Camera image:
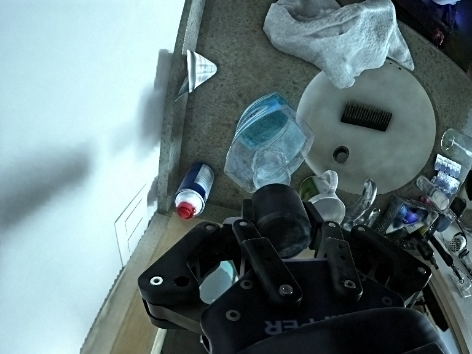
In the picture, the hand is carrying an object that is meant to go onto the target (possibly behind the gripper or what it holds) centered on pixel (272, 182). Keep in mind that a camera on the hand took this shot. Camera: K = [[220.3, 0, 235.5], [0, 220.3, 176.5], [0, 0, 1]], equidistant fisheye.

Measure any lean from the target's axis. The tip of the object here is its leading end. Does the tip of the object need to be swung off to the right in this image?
Yes.
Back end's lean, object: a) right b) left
a
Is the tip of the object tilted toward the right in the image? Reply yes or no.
no
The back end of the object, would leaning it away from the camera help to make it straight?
Yes
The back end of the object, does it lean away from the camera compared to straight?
No
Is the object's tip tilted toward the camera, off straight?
No.
